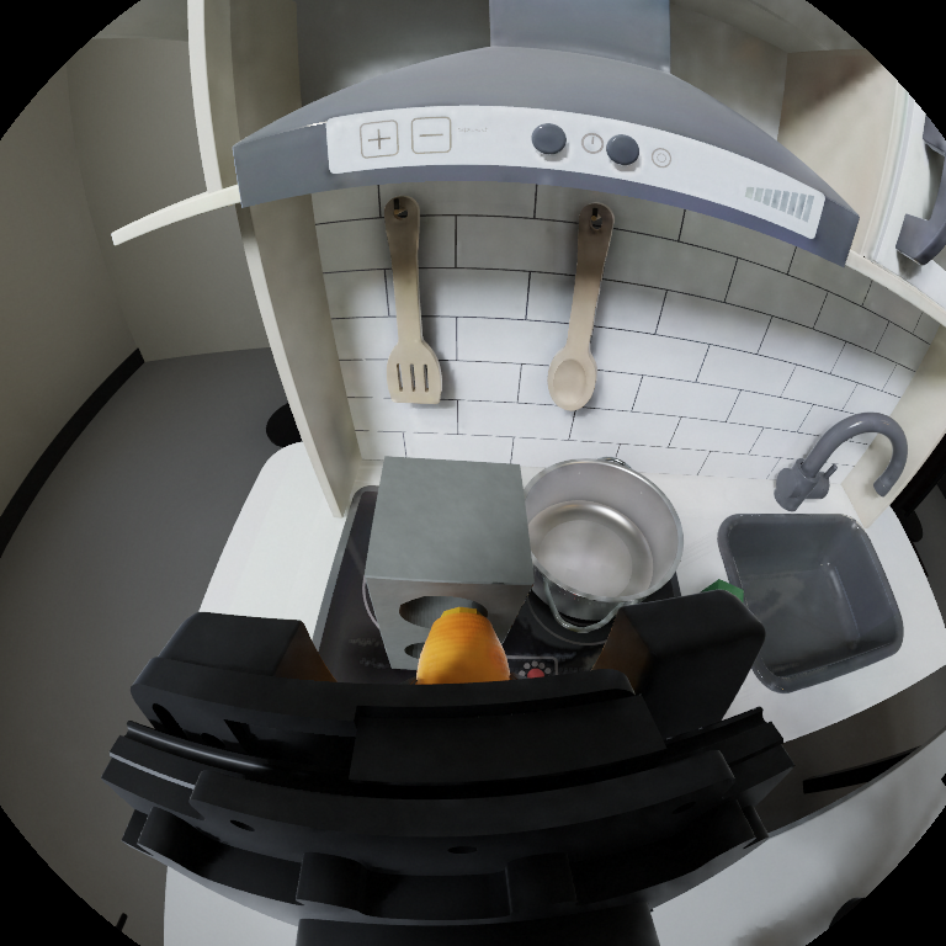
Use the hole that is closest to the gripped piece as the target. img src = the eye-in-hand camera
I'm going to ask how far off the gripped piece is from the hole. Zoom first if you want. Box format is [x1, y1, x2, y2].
[370, 510, 600, 740]
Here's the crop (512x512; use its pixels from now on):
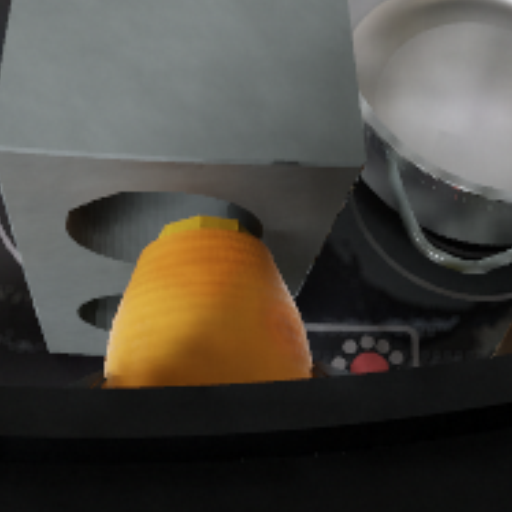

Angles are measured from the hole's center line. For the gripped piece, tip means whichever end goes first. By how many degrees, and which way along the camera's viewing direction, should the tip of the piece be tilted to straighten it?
8° toward the camera

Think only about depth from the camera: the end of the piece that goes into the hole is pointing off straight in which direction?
Away from the camera

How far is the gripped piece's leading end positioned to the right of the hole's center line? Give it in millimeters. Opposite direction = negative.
8

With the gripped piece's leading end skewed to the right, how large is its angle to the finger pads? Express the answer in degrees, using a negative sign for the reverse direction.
1
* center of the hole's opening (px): [163, 232]
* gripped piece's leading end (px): [204, 239]
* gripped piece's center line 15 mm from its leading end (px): [206, 308]
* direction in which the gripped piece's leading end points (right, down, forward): [-0.04, -0.63, 0.78]
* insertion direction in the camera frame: [-0.02, -0.73, 0.68]
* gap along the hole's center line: 2 mm
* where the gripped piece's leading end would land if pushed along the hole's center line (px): [204, 231]
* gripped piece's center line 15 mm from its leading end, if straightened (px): [204, 312]
